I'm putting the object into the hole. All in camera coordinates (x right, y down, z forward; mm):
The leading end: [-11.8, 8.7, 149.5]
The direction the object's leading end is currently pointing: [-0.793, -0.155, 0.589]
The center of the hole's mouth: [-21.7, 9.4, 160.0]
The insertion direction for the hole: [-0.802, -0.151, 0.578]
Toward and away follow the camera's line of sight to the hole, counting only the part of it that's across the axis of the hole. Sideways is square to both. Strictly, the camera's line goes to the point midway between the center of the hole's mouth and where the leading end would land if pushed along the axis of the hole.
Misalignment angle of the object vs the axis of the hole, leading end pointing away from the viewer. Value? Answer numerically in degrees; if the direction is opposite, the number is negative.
+1
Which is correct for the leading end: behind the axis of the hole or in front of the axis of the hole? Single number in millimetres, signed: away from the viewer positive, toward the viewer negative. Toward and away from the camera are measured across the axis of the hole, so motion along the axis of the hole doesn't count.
-3.3
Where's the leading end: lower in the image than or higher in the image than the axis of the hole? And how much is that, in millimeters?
Higher, 2.2 mm
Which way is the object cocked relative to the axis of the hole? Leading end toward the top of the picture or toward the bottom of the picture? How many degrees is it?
0°
